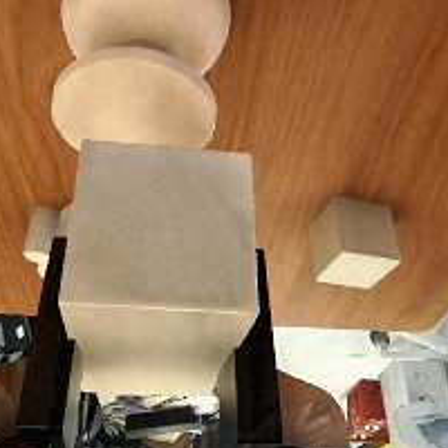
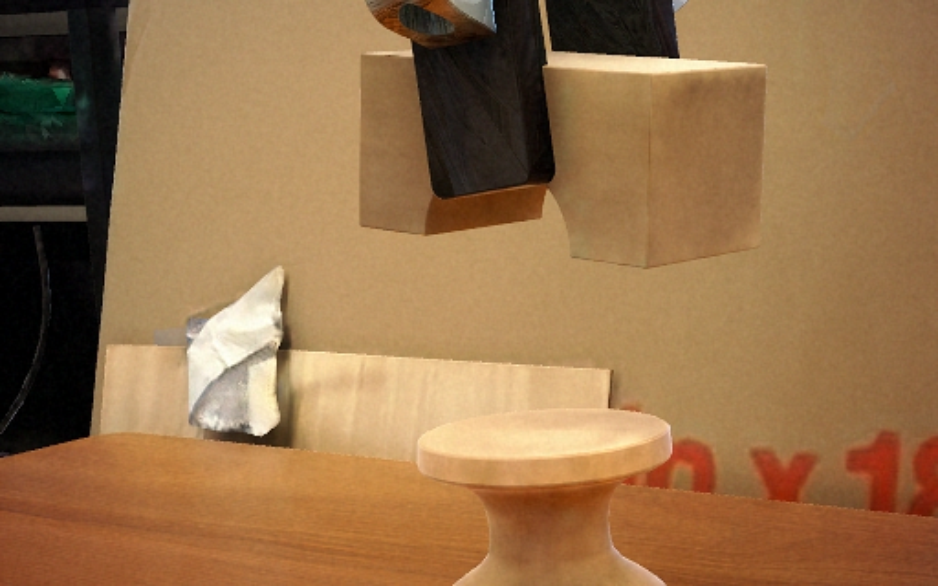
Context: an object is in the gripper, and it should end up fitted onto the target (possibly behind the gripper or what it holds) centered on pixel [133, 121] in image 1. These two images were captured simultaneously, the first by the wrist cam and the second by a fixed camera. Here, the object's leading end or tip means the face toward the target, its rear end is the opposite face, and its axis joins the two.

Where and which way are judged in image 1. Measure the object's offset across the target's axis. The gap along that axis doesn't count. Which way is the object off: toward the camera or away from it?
Toward the camera, 2.1 mm.

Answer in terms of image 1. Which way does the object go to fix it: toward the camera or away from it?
Away from the camera, 2.1 mm.

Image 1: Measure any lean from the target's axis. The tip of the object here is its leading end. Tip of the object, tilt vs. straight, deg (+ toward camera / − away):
5.3°

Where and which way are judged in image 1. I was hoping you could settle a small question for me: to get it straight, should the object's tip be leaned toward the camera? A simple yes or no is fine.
No

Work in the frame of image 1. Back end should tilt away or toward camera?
toward

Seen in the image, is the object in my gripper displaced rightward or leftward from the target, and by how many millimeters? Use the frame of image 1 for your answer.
Rightward, 8.0 mm
